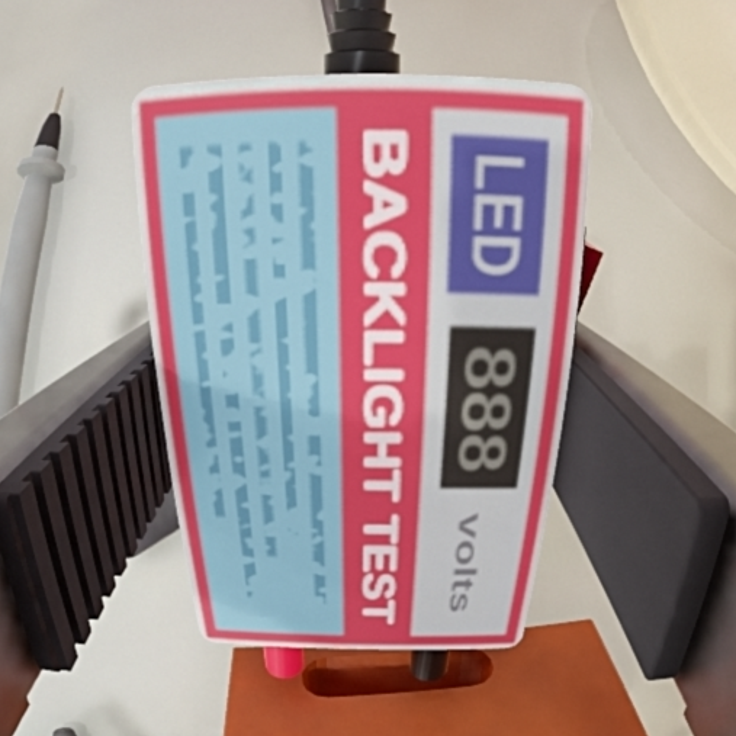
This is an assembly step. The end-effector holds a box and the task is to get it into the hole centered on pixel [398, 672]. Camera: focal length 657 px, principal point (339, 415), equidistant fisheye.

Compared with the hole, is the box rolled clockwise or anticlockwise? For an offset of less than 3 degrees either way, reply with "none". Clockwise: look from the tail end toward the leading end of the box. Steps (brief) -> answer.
Across its leading end, its midline runs from (266, 663) to (446, 667)
Matched to the hole, that would run from (265, 669) to (445, 661)
So it's rolled about 5° clockwise
Final answer: Clockwise
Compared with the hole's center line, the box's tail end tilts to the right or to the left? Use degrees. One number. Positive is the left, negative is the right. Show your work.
Leading end at (356, 666)
50 mm back along its center line: (356, 460)
If it were straight, that would be at (350, 458)
The difference has a component of 6.7 px to the right
At about 6.05 px/mm, that's 6.7 / 6.05 = 1.1 mm
Its tail end leans asin(1.1 / 50) = 1° that way, so its leading end points to the left
Final answer: -1
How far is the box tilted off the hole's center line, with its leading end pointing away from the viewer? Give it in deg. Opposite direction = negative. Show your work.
If it were straight, the box would be seen about 43° from end-on
It's seen about 42° from end-on
Its tail end leans 43 - 42 = 1° toward the viewer, so its leading end points away from the viewer
Final answer: 1
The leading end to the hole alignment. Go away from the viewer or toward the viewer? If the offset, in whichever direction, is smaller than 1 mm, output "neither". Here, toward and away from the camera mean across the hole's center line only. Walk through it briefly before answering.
Leading end at (356, 666), hole at (398, 672)
Gap along the axis ≈ 4.9 mm
Pushed straight in, it lands at (356, 681)
Its miss has a component of 9.3 px toward the viewer
Scale that way ≈ 3.39 px/mm
Offset = 9.3 / 3.39 = 2.7 mm
Final answer: Away
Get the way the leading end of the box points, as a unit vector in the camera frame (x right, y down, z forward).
[0.01, 0.90, 0.44]
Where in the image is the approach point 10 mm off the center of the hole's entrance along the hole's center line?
(399, 640)
